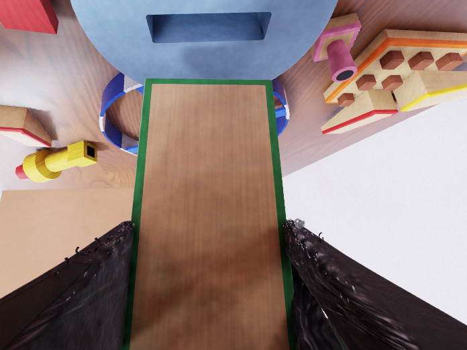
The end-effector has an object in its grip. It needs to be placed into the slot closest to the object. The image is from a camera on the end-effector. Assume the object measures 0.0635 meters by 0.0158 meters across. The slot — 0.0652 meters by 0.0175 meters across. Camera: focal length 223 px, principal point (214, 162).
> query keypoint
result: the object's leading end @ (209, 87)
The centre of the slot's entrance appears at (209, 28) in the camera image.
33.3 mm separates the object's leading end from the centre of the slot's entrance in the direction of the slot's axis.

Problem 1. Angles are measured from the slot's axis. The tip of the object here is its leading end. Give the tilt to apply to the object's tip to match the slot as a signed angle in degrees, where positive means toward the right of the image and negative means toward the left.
-4°
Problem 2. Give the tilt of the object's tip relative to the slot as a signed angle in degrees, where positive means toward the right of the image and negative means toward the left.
+4°
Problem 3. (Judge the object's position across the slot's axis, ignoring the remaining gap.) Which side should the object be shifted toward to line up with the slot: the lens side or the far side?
the lens side
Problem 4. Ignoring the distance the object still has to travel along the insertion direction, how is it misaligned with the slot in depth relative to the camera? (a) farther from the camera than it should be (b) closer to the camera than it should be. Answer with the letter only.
a
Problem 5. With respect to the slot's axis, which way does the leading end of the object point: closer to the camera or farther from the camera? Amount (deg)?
1° closer
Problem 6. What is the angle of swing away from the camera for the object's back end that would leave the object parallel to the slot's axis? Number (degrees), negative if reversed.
-1
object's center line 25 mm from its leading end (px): (209, 130)
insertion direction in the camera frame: [-0.08, -0.95, 0.31]
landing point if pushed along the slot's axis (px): (204, 38)
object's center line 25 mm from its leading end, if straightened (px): (212, 129)
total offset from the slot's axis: 7.2 mm
